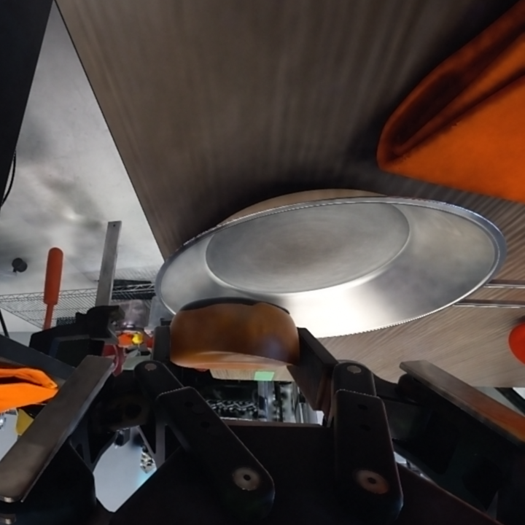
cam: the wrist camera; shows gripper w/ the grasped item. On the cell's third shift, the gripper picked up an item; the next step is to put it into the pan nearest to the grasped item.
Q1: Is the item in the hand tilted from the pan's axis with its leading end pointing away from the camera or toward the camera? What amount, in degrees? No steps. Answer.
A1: toward, 7 deg
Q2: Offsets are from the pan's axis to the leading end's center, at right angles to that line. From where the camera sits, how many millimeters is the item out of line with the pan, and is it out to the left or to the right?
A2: 31 mm, to the left
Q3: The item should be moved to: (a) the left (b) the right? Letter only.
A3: b
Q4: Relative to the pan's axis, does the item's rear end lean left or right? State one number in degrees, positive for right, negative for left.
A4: -2
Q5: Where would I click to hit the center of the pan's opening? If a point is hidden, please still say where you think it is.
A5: (299, 296)
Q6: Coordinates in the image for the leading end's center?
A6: (231, 307)
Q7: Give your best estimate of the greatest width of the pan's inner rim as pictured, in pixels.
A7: 333 px
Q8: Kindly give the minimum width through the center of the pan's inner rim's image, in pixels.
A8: 127 px
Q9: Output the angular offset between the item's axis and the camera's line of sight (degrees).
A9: 75 deg
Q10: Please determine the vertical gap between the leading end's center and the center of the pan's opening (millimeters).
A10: 5 mm
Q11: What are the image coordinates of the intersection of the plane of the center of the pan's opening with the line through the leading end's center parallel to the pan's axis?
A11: (231, 298)
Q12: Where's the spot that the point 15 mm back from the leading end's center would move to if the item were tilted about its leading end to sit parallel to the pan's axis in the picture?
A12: (232, 336)
